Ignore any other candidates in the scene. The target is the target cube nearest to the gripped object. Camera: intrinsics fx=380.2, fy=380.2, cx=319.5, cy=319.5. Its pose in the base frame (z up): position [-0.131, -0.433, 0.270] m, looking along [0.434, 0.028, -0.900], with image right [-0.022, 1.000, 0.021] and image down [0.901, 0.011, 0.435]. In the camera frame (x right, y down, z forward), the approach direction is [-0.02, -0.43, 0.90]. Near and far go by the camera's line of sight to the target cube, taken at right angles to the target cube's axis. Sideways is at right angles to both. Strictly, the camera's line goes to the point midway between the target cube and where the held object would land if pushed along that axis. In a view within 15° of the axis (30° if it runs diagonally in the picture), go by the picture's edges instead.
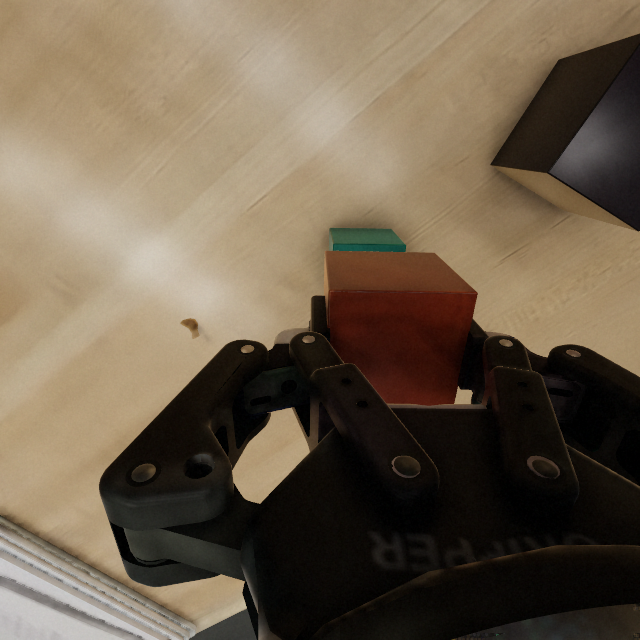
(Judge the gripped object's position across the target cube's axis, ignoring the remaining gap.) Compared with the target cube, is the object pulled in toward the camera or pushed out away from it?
Pulled in

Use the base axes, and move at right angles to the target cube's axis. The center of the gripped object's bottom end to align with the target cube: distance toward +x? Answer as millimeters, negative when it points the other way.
9

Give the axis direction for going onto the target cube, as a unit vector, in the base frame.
[0.00, 0.00, -1.00]

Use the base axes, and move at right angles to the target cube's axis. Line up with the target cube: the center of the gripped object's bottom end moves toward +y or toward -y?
+y

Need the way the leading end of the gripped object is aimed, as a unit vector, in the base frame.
[0.00, 0.01, -1.00]

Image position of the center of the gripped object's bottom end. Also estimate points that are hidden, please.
[375, 302]

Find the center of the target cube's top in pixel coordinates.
[367, 279]

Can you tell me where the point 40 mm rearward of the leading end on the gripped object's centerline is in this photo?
[390, 343]

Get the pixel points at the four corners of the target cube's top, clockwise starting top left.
[333, 243], [407, 244], [399, 312], [330, 311]

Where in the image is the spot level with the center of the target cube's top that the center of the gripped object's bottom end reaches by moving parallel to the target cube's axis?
[360, 265]

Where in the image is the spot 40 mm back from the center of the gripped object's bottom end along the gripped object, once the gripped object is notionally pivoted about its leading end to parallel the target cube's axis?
[391, 344]

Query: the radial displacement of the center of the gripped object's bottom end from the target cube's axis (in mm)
10 mm
